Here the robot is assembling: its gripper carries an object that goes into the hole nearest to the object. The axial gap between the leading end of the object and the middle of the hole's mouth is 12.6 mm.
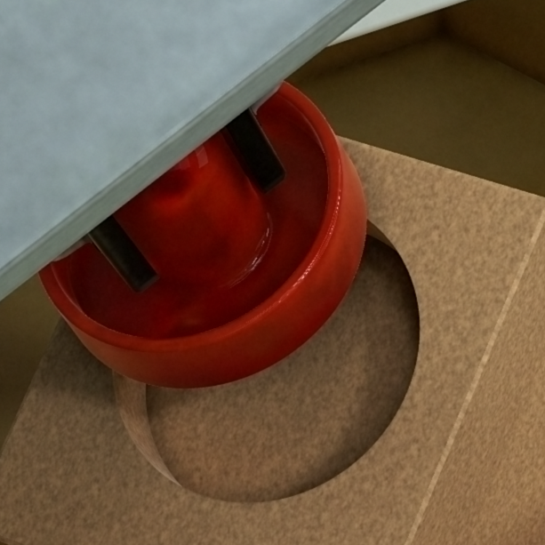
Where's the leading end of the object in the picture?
(213, 245)

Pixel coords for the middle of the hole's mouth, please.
(263, 344)

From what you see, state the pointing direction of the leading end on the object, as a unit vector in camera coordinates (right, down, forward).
[0.28, 0.48, 0.83]

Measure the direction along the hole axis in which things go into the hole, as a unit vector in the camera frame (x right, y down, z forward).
[0.31, 0.35, 0.88]

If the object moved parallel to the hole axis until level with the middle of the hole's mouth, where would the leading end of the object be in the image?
(232, 264)

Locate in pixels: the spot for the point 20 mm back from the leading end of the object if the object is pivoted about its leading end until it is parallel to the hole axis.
(181, 215)

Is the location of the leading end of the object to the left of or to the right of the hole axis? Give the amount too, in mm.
8.1 mm left

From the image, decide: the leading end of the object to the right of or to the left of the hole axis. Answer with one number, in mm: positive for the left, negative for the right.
8.1

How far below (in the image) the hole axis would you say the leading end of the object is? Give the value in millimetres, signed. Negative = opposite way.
-20.9

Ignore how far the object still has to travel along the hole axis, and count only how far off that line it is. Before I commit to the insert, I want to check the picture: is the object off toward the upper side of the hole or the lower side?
It's off toward the upper side in the picture.

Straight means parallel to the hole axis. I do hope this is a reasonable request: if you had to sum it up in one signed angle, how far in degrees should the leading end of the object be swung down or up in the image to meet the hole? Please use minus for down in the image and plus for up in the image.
+8.1°

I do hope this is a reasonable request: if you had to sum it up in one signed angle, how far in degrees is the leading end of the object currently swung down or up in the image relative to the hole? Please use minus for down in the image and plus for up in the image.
-8.1°

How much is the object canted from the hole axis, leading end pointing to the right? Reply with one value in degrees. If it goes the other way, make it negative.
-1.6

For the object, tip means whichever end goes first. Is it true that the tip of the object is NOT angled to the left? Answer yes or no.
no

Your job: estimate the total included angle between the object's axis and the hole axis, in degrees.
8.2
